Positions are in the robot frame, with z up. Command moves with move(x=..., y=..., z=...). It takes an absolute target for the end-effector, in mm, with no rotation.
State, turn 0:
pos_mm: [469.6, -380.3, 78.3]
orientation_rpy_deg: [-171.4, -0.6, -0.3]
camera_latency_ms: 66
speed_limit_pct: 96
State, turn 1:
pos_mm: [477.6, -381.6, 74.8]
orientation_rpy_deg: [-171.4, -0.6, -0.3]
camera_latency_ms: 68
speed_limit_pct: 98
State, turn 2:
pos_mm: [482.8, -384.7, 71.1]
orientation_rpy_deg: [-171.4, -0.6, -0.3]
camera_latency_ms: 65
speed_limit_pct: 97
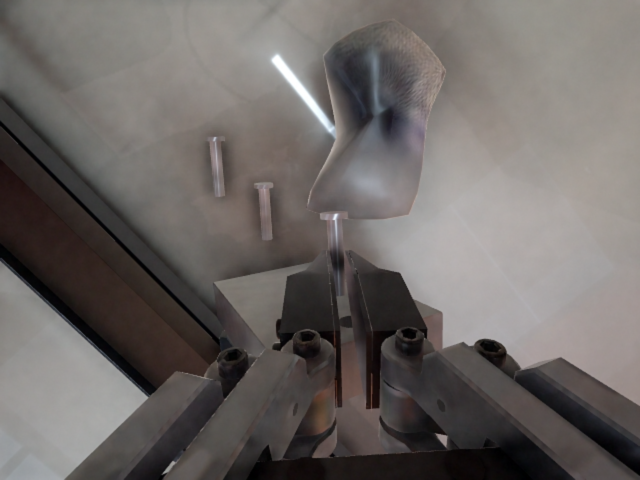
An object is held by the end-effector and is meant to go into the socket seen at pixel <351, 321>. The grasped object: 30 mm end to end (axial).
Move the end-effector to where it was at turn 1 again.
move(x=477.6, y=-381.6, z=74.8)
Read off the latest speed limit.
97%
